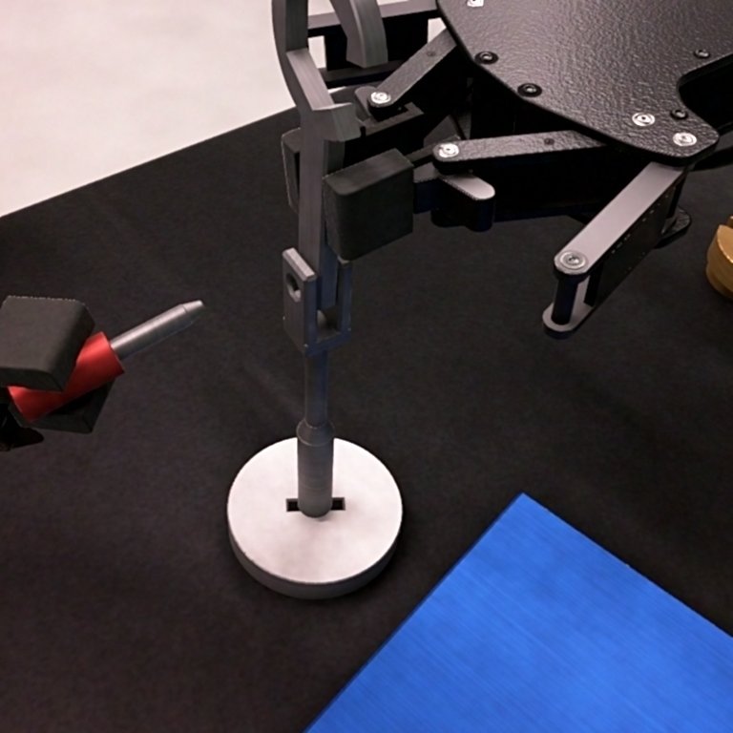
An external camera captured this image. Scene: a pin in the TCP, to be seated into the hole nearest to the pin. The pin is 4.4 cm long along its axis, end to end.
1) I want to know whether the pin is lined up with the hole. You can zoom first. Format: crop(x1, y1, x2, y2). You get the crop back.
crop(30, 140, 330, 440)
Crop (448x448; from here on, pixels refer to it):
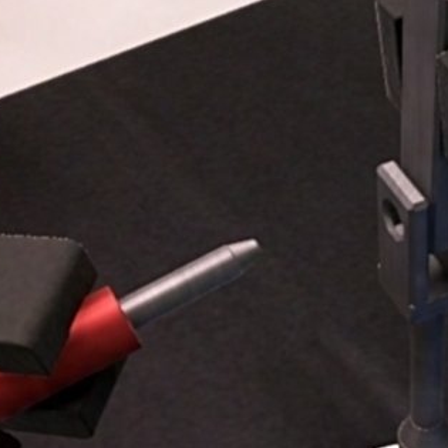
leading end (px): x=258, y=246
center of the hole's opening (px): x=393, y=219
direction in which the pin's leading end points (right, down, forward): [0.84, -0.48, 0.26]
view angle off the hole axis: 70°
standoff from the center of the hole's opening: 22 mm
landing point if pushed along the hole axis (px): x=392, y=200
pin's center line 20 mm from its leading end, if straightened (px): x=128, y=292

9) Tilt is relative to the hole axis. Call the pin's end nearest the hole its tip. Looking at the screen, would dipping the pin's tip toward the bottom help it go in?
Yes

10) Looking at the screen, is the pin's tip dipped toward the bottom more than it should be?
No

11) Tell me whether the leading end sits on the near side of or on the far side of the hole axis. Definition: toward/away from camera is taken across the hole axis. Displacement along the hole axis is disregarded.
near side

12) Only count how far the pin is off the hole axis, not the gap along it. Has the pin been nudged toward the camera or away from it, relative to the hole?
Toward it

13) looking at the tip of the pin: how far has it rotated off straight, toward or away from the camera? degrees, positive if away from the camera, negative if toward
-6°

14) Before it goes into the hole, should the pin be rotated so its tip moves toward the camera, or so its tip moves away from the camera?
It should be rotated so its tip moves away from the camera.
